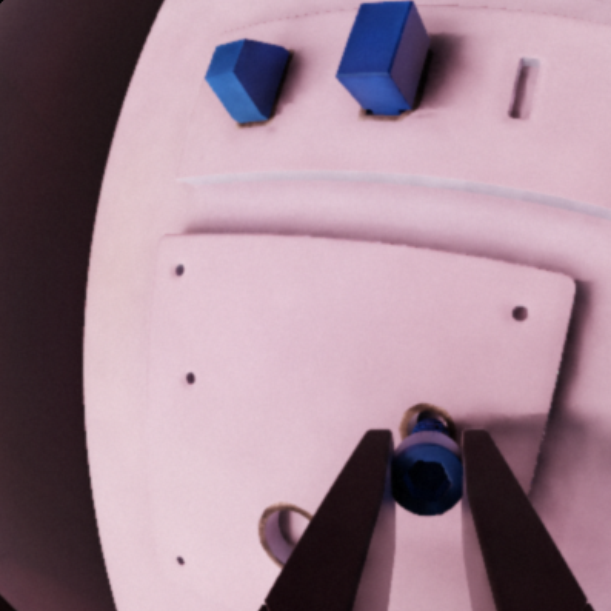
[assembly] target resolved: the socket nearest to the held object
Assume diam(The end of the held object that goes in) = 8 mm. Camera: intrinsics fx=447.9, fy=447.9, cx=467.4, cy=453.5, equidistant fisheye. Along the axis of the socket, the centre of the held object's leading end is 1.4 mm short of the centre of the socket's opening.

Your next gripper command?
Swing the held object's back end 12 degrees left, pivoting on its leading end. Move the held object 1.0 mm left. Then slide it straight in.
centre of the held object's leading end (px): (430, 435)
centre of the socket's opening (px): (427, 431)
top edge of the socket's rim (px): (427, 410)
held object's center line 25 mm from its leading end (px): (427, 475)
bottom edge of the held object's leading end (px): (430, 453)
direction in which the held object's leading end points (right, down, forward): [-0.06, -0.30, 0.95]
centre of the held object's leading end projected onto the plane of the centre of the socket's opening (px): (431, 434)
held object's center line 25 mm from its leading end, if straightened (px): (396, 471)
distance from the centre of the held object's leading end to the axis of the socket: 1.1 mm
